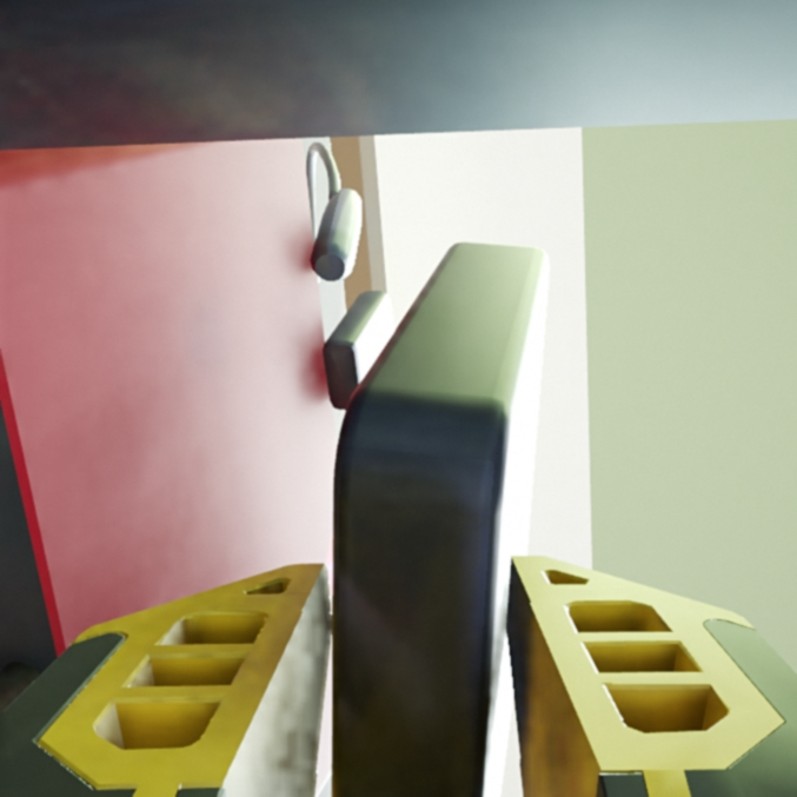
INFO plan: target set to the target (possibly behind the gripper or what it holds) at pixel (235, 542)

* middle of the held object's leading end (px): (401, 568)
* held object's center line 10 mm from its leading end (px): (455, 574)
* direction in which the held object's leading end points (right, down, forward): [-0.99, -0.09, 0.12]
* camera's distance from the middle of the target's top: 20.5 cm
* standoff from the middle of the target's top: 37.9 mm
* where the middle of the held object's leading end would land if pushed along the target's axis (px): (220, 548)
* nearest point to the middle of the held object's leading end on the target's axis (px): (412, 561)
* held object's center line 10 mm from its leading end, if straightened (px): (453, 573)
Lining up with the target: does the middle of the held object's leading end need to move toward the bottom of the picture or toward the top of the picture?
up
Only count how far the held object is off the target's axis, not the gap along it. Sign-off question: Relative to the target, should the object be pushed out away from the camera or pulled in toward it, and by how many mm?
Out away from the camera, 5.7 mm
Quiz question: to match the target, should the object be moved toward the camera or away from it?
Away from it
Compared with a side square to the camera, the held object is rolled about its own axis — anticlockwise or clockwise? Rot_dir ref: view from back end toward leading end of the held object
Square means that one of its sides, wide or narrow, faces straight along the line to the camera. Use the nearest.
anticlockwise
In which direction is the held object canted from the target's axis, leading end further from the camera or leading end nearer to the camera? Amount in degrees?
nearer, 12°
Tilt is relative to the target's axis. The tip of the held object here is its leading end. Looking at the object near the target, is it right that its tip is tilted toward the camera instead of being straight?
Yes
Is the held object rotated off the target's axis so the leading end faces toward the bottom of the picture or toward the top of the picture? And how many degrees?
0°
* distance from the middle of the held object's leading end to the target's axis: 5.8 mm
